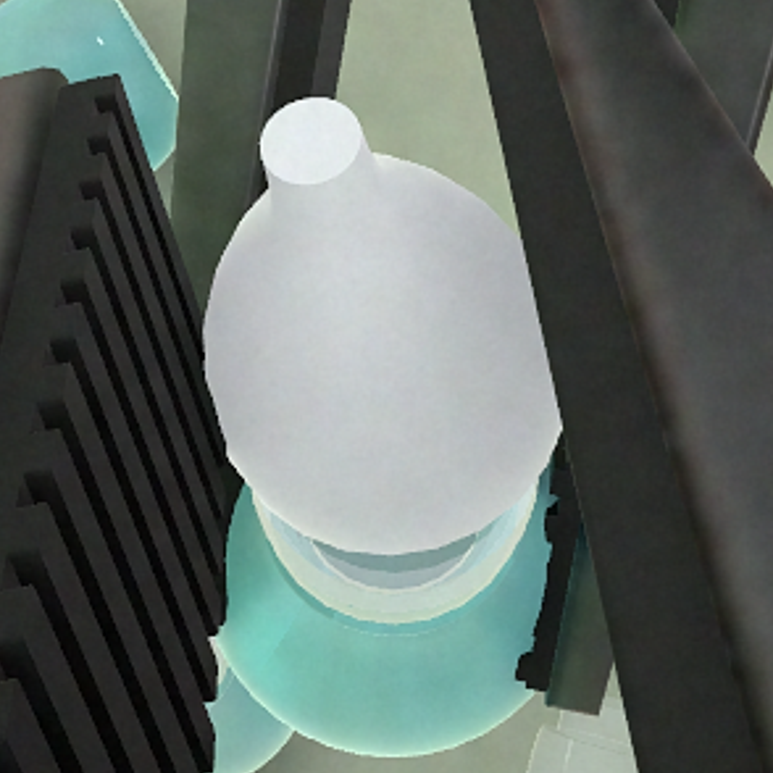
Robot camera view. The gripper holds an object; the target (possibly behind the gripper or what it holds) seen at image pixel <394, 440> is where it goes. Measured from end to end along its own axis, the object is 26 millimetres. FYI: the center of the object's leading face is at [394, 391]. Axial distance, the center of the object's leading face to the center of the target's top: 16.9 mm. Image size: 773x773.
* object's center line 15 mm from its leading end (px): [352, 260]
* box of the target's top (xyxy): [246, 297, 542, 590]
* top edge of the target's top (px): [393, 297]
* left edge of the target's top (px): [246, 441]
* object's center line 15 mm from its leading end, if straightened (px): [393, 325]
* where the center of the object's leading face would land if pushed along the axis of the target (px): [396, 447]
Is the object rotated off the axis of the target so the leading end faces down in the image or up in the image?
down
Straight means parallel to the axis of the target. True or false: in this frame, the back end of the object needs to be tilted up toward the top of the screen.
False
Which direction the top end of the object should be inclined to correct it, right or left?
It should be inclined to the right.
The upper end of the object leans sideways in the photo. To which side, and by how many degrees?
Left, 8°
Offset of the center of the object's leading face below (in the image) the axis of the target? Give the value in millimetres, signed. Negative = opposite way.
0.4
